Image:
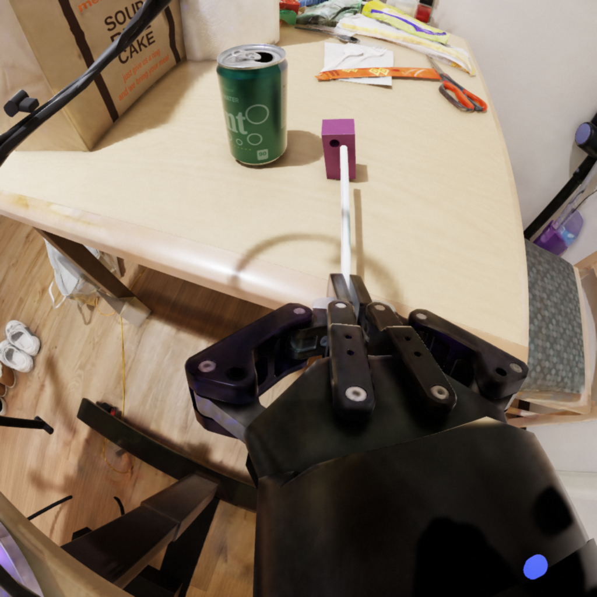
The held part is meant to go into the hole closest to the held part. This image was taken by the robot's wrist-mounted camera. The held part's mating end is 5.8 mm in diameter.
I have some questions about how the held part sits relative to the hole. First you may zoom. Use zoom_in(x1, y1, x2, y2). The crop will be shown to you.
zoom_in(290, 100, 390, 200)
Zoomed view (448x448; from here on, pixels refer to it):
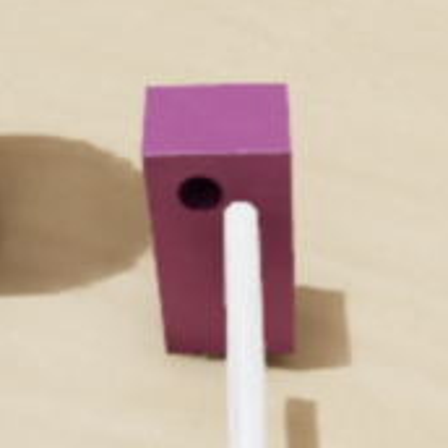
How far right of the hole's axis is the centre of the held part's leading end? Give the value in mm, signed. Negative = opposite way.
7.3
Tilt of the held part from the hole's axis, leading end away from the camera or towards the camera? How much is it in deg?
0 degrees
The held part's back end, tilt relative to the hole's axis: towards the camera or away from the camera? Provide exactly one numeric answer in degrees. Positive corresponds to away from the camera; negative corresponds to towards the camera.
0
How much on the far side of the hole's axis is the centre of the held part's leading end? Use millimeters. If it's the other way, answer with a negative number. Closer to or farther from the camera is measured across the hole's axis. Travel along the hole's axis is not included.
-4.0
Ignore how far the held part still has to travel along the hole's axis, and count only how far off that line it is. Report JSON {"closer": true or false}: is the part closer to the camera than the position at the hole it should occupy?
{"closer": true}
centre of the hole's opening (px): x=200, y=193
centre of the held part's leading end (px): x=240, y=214
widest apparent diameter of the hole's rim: 46 px
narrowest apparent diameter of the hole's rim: 34 px
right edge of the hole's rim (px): x=223, y=194
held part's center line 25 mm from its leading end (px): x=244, y=309
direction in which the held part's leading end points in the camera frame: [0.07, -0.92, 0.38]
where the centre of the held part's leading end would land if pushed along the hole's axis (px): x=240, y=178
